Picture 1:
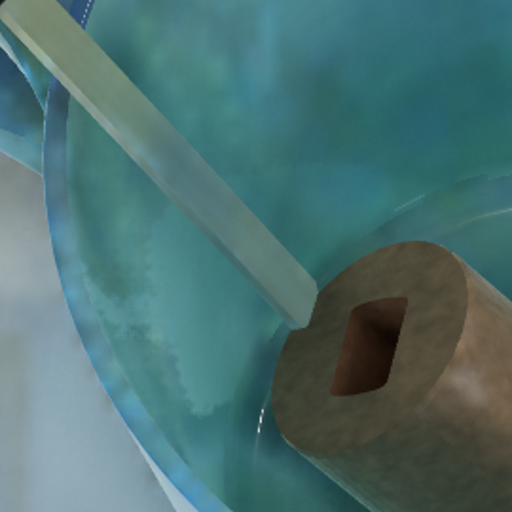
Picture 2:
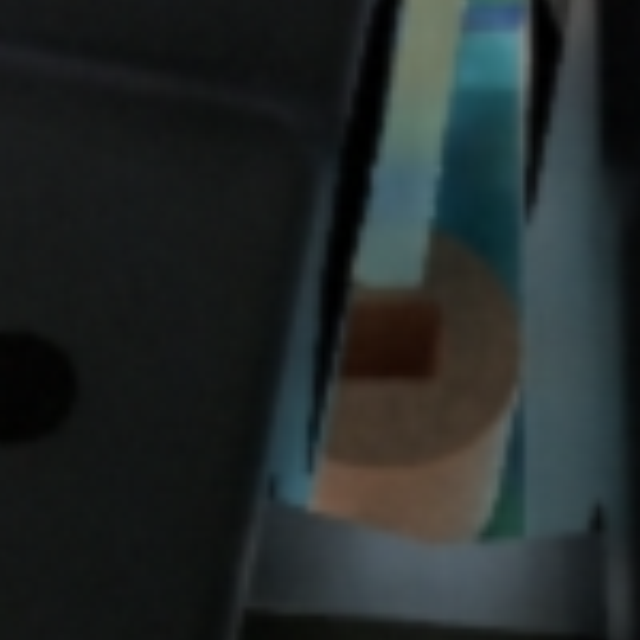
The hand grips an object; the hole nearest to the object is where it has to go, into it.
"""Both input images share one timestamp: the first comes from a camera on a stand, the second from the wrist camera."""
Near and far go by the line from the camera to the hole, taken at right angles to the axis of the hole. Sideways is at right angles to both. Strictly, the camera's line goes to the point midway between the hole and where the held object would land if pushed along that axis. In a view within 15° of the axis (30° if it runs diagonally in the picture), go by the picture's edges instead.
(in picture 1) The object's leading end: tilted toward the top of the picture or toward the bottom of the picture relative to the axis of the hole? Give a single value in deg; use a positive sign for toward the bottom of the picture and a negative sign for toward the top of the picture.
5

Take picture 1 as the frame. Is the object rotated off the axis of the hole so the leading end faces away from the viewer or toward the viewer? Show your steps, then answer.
If it were straight, the object would be seen about 54° from end-on
It's seen about 47° from end-on
Its tail end leans 54 - 47 = 7° toward the viewer, so its leading end points away from the viewer
Final answer: away

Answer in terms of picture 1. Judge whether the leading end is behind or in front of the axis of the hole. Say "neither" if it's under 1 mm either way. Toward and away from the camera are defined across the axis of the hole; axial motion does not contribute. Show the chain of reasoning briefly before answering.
Picture 1: leading end at [307, 308], hole at [369, 346]
Picture 2: leading end at [389, 278], hole at [380, 340]
Let g be the gap along the axis, d the offset away from picture 1's camera, and s the offset downward in picture 1
s ≈ 0.9 mm
In picture 1 it looks 5.9 mm out along the axis: 0.8 g + 0.6 d = 5.9
In picture 2 it looks 0.1 mm across the axis (right is positive): 0.5 d - 0.86 s = 0.1
Solving: g = 6.1 mm, d = 1.7 mm
Final answer: behind

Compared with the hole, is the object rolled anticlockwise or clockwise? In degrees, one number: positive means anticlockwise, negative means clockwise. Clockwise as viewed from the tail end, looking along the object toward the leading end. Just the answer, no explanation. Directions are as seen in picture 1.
-3

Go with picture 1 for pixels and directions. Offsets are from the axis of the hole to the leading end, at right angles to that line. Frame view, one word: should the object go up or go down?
up

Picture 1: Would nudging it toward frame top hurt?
No

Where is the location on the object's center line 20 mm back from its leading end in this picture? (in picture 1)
[183, 179]

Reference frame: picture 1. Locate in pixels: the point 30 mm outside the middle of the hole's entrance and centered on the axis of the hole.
[140, 154]

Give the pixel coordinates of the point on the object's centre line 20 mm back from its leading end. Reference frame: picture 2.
[402, 179]

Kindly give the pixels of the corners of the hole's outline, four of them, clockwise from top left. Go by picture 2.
[314, 302], [443, 302], [447, 380], [316, 380]

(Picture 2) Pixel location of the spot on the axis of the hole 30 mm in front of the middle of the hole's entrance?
[406, 132]

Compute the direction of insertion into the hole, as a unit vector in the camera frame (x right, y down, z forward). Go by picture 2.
[-0.03, 0.53, 0.85]

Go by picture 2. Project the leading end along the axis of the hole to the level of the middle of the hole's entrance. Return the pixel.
[384, 317]

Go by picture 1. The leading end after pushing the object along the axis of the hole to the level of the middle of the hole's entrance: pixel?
[352, 347]

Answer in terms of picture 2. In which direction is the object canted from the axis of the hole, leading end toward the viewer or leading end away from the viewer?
away
